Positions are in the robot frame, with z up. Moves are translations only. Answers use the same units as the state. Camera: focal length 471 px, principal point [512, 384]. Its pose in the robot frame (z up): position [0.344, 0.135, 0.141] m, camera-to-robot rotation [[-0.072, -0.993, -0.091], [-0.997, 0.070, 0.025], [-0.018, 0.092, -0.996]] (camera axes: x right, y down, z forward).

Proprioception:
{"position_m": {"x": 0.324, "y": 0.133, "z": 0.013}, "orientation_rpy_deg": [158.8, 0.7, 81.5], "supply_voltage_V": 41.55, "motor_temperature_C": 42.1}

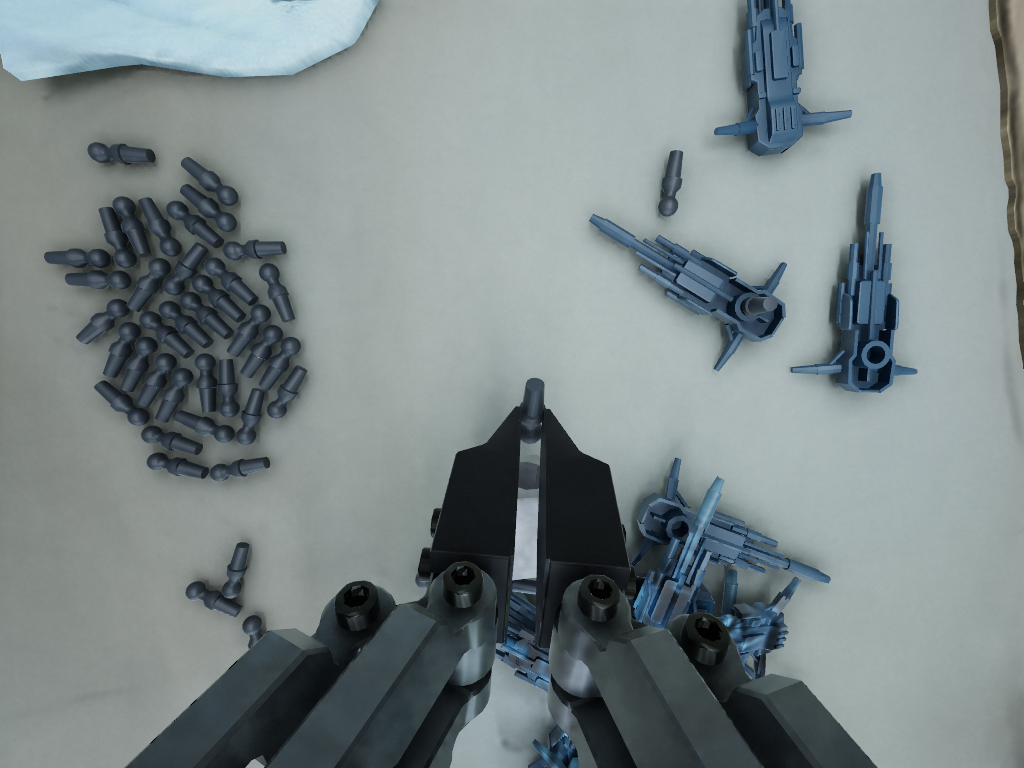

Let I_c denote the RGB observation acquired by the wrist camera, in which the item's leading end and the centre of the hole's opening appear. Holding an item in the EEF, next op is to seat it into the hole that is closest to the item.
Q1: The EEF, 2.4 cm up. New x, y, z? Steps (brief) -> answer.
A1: Now at {"x": 0.324, "y": 0.133, "z": 0.013}
Move by {"x": 0.000, "y": 0.000, "z": 0.024}
x: 0.324 + 0.000 = 0.324
y: 0.133 + 0.000 = 0.133
z: 0.013 + 0.024 = 0.037
Answer: {"x": 0.324, "y": 0.133, "z": 0.037}

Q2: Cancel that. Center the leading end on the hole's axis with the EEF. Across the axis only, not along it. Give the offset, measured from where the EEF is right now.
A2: {"x": 0.000, "y": 0.000, "z": 0.001}
